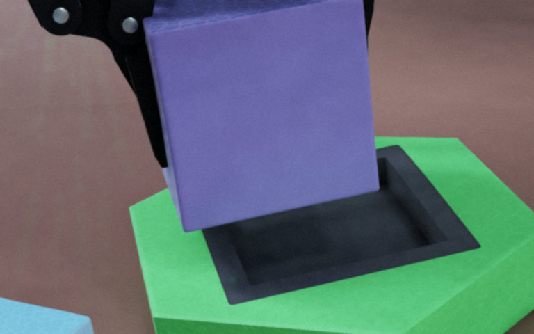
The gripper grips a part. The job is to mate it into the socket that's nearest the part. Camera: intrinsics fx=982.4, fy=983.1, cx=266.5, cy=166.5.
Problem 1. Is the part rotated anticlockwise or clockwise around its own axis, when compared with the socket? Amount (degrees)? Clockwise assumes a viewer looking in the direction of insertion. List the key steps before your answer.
Across its bottom, its midline runs from (170, 195) to (354, 156)
Matched to the socket, that would run from (170, 195) to (354, 156)
So it's rolled about 0°
Final answer: 0°
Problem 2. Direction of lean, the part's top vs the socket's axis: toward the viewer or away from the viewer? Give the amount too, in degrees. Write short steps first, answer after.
If it were straight, the part would be seen about 63° from end-on
It's seen about 67° from end-on
Its top leans 67 - 63 = 4° away from the viewer, so its bottom points toward the viewer
Final answer: 4° away
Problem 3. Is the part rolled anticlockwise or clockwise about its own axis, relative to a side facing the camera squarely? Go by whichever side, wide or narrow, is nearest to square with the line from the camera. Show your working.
Across its bottom, its midline runs from (170, 195) to (354, 156)
Square to the camera, that would run from (169, 189) to (358, 162)
So it's rolled about 9° anticlockwise
Final answer: Anticlockwise
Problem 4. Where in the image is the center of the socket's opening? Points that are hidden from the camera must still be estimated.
(324, 214)
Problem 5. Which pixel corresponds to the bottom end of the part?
(263, 176)
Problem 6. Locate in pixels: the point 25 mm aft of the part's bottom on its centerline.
(253, 102)
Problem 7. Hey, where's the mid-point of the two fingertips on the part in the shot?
(259, 143)
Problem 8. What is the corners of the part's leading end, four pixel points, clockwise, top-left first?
(159, 163), (329, 128), (384, 191), (183, 234)
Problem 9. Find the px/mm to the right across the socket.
3.0
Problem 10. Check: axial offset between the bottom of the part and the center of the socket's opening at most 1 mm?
No
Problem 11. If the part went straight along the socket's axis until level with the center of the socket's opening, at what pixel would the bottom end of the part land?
(270, 221)
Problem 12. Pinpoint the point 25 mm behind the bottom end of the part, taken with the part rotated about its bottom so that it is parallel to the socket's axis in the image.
(254, 104)
